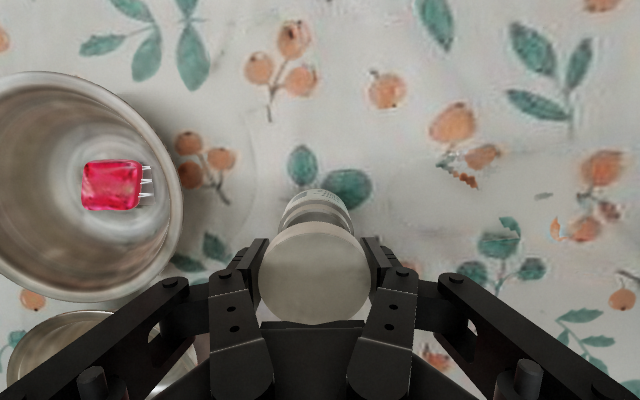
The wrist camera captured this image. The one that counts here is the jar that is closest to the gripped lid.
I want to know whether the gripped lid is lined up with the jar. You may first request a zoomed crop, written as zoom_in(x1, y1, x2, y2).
zoom_in(210, 170, 380, 340)
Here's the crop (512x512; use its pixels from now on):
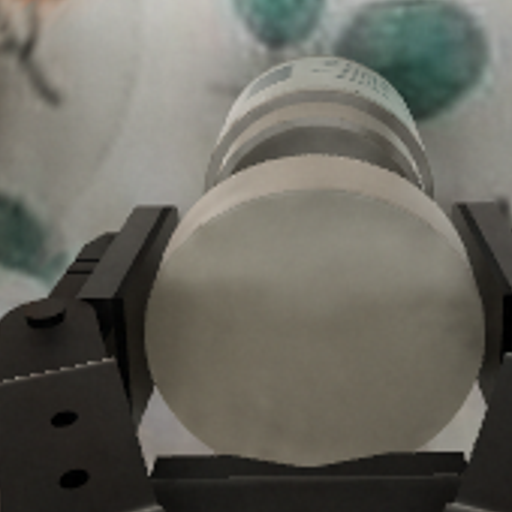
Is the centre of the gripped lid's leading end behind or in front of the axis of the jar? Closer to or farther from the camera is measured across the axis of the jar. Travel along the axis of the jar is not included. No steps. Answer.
behind
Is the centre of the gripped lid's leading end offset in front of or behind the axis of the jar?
behind
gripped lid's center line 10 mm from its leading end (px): (315, 335)
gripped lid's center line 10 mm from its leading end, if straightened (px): (314, 330)
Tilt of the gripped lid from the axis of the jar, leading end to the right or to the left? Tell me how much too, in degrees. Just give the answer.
left, 0.3 degrees
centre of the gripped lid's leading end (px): (315, 299)
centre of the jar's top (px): (317, 222)
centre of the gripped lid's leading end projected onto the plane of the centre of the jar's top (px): (317, 231)
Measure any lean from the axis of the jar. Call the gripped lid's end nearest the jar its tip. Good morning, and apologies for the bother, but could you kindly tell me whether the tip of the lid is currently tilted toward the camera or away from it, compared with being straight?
Toward
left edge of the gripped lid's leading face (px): (158, 295)
